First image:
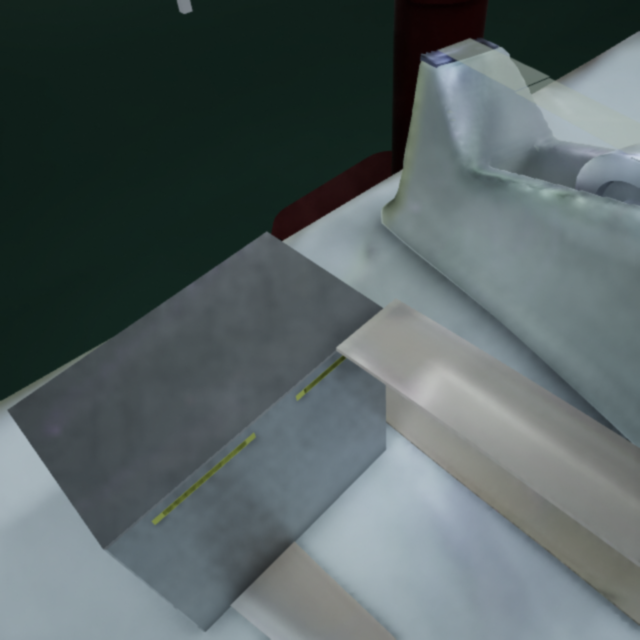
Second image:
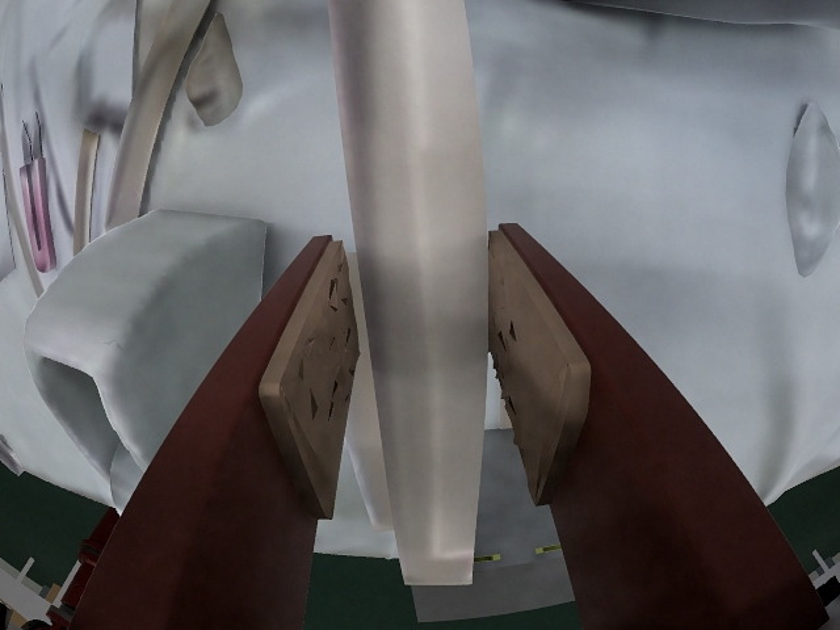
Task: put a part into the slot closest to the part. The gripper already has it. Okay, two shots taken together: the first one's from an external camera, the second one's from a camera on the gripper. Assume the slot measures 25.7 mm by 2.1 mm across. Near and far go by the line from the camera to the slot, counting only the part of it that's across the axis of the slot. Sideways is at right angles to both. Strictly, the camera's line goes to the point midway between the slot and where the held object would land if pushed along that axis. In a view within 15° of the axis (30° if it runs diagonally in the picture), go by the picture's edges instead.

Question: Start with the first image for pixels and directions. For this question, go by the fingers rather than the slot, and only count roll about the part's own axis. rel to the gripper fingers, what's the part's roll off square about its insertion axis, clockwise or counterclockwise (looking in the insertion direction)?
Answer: clockwise
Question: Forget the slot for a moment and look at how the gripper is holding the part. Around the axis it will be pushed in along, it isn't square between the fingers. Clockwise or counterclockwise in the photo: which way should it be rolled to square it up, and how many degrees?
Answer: counterclockwise, 6 degrees
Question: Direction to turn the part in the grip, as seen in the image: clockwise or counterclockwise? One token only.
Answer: counterclockwise
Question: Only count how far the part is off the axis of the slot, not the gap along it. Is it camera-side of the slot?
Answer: Yes.
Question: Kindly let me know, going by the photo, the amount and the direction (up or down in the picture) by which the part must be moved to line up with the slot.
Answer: Down, 13.5 mm
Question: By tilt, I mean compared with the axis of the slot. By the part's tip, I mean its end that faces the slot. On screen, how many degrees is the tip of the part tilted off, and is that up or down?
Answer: 2°, down
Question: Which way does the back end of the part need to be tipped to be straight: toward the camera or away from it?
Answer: The back end needs to be tipped away from the camera.
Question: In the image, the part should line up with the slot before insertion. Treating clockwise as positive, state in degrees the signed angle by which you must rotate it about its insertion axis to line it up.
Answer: -6°
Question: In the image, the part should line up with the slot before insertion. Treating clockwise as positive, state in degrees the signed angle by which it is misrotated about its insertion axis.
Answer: +6°
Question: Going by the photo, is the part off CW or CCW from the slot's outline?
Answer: It's off 6° CW.
